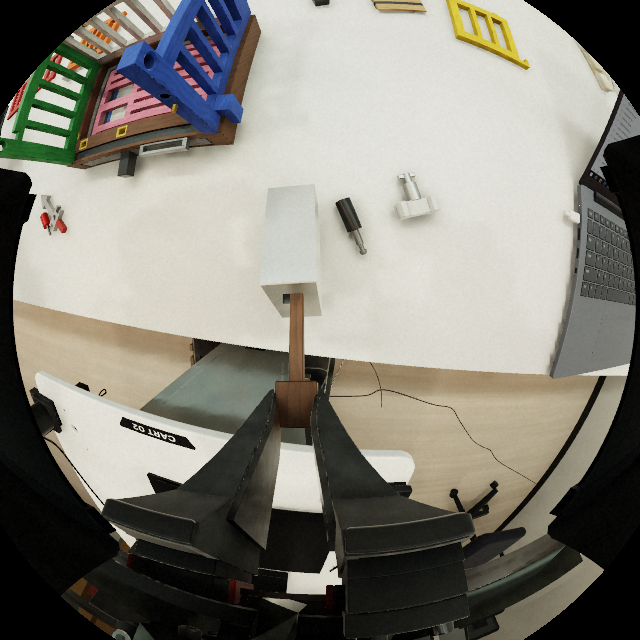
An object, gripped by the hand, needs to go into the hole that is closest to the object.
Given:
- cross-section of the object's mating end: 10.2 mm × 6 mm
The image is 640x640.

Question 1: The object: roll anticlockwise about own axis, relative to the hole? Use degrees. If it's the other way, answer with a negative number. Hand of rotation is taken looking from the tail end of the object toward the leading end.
-2
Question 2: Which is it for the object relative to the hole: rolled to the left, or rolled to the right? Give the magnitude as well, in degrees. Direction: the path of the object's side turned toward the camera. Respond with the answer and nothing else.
Right, 2 degrees
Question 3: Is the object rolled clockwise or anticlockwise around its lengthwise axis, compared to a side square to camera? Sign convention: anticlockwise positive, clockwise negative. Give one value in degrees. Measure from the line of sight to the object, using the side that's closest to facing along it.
6
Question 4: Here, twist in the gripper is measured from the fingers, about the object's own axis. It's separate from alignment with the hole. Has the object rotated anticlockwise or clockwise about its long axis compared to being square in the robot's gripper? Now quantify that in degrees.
0 degrees
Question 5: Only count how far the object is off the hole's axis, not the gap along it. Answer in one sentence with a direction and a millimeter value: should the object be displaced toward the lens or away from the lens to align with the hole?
It should be displaced 8.0 mm away from the lens.
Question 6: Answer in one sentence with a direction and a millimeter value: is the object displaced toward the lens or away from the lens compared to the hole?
It is displaced 8.0 mm toward the lens.
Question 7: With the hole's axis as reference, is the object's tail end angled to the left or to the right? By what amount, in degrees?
Left, 1 degree
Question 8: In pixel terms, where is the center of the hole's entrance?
(289, 298)
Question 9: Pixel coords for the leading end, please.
(297, 294)
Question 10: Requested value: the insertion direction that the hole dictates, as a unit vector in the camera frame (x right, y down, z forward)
[-0.03, -0.96, 0.27]
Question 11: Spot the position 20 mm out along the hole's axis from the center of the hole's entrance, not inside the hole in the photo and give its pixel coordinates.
(289, 338)
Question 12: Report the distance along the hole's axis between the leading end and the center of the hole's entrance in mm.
0.9 mm
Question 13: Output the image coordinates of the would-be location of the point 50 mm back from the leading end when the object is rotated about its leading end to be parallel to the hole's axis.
(298, 404)
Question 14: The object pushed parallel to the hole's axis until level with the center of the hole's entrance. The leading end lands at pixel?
(297, 293)
